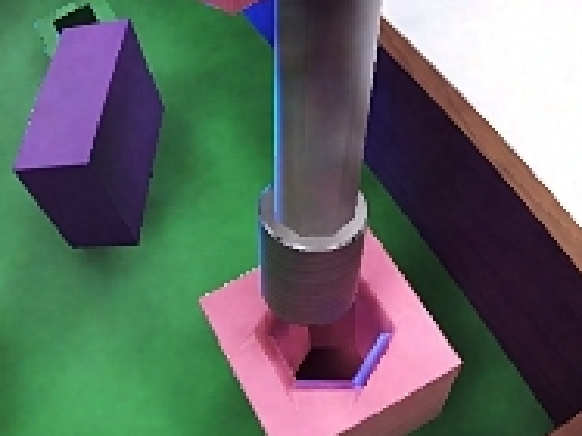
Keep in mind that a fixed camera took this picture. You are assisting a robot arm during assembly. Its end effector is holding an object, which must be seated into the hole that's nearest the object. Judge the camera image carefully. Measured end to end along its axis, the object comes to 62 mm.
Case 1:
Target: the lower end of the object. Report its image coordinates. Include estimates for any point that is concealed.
[308, 287]
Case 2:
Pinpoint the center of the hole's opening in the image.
[324, 329]
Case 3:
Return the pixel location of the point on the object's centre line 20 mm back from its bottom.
[316, 163]
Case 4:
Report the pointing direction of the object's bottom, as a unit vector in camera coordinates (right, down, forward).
[0.00, 0.60, 0.80]
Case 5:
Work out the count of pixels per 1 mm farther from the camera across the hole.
7.1
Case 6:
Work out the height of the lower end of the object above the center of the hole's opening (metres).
0.0088
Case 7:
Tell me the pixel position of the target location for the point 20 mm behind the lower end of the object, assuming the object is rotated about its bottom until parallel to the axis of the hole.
[290, 190]
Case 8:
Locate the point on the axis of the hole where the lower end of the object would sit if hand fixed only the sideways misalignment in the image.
[320, 301]
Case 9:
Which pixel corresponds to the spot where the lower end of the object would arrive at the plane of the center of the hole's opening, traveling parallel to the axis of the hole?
[314, 317]
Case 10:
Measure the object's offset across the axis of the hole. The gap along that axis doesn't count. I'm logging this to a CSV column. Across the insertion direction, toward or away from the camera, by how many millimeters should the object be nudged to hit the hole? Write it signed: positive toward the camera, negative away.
2.0
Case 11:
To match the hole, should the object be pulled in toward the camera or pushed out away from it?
Pulled in
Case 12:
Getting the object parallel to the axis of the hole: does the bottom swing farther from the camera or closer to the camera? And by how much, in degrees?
8.6° farther
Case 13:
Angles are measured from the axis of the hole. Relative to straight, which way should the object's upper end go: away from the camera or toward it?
Its upper end should go toward the camera.
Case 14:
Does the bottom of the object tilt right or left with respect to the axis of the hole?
Left
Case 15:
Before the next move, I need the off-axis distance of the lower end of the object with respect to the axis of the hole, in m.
0.0023
